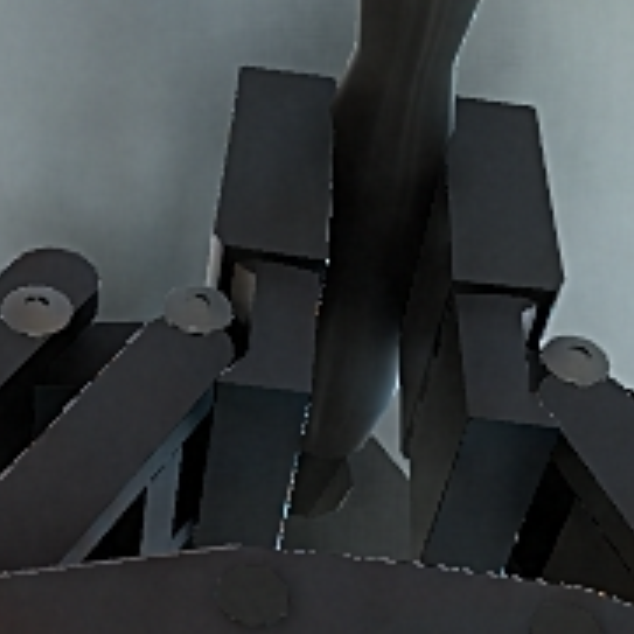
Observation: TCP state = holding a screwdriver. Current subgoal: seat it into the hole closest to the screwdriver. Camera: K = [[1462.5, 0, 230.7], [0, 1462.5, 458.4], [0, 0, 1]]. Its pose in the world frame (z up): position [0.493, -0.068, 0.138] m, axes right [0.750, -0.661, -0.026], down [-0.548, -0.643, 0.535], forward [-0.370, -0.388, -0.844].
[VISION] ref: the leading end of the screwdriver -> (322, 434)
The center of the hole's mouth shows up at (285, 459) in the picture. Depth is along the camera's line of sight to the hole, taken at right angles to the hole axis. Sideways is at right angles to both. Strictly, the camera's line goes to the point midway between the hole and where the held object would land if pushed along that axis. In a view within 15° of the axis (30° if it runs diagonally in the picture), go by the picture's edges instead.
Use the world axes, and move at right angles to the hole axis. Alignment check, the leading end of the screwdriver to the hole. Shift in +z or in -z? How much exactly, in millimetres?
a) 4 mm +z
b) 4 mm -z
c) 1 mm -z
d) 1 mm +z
a

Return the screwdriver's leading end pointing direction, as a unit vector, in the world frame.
[-0.73, -0.65, -0.22]

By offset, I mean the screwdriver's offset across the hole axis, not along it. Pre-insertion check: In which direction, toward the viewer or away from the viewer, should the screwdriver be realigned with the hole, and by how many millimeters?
Toward the viewer, 5 mm

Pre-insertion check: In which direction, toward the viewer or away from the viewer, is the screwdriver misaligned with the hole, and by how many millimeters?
Away from the viewer, 5 mm

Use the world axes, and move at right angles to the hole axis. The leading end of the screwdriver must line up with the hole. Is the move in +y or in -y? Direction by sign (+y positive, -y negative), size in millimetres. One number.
2

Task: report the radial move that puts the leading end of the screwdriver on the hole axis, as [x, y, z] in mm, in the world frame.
[-2.1, 2.2, 3.8]

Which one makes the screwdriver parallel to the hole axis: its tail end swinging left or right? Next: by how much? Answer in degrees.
right, 14°

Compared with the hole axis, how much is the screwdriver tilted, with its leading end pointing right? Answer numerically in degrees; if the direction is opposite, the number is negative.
14

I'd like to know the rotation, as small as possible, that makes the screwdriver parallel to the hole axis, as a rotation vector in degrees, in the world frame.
[3, 1, -14]
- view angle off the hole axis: 48°
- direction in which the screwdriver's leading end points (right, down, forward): [-0.11, 0.70, 0.71]

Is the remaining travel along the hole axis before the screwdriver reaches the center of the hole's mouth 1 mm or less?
yes
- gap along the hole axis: 1 mm
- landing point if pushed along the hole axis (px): (319, 439)
